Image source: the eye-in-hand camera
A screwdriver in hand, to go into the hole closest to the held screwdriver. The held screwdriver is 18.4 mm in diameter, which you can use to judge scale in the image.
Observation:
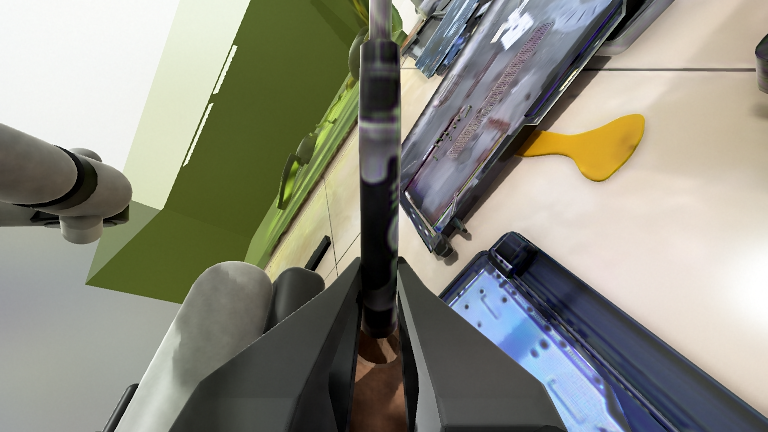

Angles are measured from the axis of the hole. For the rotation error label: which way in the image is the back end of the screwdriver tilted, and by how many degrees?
Left, 8.1°
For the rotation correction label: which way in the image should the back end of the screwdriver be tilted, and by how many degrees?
Right, 8.1°
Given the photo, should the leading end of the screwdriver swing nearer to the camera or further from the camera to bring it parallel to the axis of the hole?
Nearer
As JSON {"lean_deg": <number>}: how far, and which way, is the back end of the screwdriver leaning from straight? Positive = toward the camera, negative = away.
{"lean_deg": 9.3}
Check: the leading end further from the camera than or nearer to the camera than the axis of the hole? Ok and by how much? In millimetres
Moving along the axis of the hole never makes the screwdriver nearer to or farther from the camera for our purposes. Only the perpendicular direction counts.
3.7 mm further
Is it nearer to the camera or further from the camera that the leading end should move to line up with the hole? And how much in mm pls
3.7 mm nearer
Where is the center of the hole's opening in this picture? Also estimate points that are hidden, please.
(377,343)
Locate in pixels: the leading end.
(379,324)
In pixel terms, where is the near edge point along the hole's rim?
(373,363)
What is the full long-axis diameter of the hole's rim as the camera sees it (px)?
47
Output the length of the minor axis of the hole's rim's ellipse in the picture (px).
36
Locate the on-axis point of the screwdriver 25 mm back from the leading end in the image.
(379,286)
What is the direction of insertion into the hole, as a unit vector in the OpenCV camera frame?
[-0.17, 0.94, 0.28]
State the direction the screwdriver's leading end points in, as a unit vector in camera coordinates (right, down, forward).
[-0.01, 0.91, 0.42]
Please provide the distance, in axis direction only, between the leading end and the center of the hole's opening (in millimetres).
8.2
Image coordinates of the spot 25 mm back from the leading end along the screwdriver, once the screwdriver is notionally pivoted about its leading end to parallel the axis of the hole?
(387,282)
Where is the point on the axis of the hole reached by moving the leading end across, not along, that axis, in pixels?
(379,330)
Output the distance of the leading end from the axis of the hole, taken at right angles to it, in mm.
3.8
